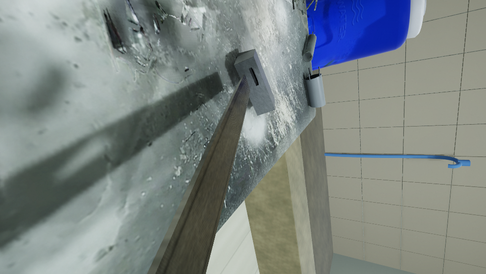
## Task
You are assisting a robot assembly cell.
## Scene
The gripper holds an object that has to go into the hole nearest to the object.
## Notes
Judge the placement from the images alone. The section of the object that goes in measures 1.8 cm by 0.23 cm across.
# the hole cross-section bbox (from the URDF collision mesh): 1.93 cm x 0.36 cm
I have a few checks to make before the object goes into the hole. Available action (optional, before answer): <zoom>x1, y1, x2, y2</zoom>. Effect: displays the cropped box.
<zoom>190, 30, 290, 130</zoom>
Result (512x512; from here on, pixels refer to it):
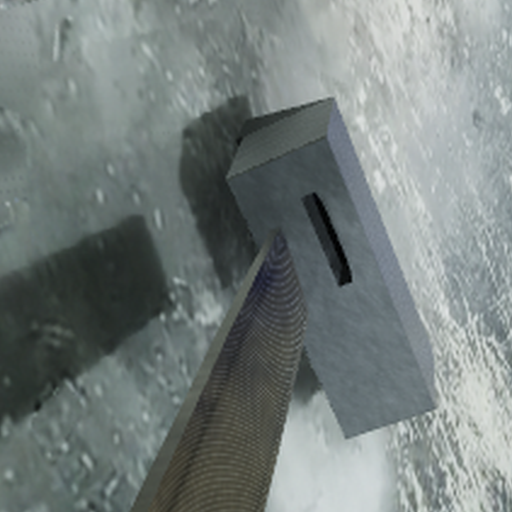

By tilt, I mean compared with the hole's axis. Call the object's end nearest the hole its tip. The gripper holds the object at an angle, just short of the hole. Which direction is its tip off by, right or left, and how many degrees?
Right, 2 degrees

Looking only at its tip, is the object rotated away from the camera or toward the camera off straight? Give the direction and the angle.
Away from the camera, 2°

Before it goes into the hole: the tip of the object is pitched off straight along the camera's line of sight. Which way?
Away from the lens

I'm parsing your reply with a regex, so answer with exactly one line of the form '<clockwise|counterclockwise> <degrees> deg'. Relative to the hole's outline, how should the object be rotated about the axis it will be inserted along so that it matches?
counterclockwise 6 deg

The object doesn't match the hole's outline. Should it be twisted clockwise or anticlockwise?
anticlockwise
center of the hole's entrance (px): (328, 240)
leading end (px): (291, 274)
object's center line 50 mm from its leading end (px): (251, 397)
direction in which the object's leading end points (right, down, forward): [0.13, -0.55, 0.82]
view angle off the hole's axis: 21°
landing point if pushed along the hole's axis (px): (300, 231)
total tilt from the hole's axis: 3°
